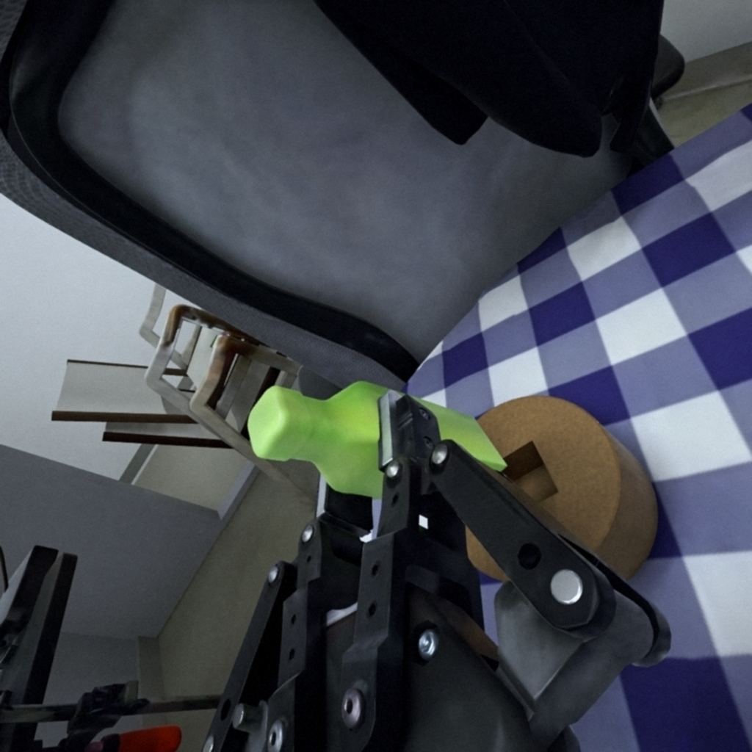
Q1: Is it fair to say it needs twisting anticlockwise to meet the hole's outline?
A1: No
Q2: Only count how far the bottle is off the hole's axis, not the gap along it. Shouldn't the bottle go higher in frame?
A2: Yes
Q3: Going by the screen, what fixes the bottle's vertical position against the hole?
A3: Bring it higher
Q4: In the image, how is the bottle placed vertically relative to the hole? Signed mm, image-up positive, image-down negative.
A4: -3.9 mm
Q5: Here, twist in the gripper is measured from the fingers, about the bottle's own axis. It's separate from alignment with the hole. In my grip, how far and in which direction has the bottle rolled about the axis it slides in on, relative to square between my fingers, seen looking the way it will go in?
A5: 7° counterclockwise
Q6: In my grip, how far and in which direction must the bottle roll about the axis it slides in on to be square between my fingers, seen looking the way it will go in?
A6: 7° clockwise
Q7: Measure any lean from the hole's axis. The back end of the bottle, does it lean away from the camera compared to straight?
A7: No
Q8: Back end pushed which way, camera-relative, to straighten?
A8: Away from the camera.
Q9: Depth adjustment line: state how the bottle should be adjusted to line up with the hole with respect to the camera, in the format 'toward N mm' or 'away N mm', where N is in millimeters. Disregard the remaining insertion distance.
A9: toward 4.8 mm
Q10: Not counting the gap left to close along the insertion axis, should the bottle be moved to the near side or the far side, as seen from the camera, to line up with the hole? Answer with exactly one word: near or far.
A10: near
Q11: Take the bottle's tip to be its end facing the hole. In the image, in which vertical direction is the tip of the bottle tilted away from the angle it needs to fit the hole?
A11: Up
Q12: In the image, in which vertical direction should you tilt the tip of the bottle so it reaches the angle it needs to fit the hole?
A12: Down
